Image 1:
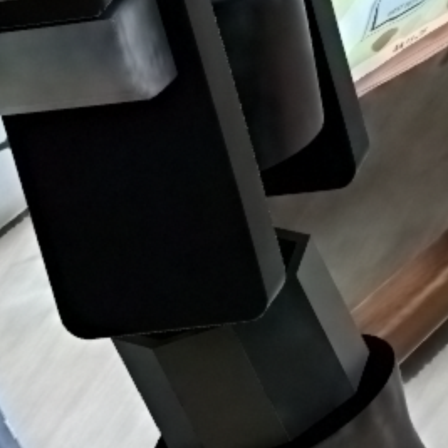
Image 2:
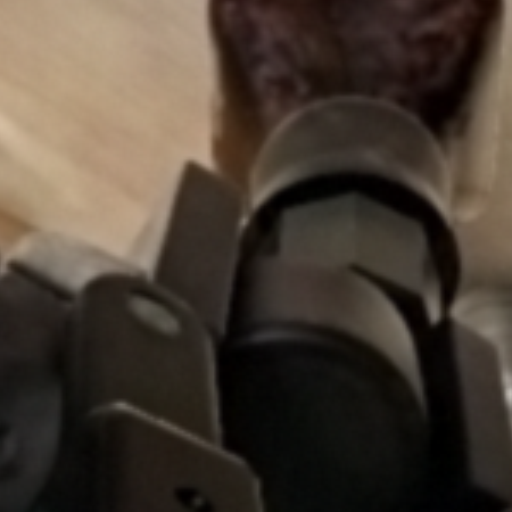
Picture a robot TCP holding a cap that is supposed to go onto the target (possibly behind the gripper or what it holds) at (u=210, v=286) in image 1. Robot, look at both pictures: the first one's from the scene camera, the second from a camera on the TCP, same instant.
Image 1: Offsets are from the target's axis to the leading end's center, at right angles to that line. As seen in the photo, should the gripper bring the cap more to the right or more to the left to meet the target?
It should bring it more to the left.
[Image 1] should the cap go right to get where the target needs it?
no
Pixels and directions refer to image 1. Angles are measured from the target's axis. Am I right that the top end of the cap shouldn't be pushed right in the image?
Yes
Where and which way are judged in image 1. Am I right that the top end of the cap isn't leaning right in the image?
No
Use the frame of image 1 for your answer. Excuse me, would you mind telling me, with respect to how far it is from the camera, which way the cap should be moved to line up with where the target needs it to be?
Nearer the camera
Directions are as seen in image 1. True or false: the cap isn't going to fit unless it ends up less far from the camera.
True
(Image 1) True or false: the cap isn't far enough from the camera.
False
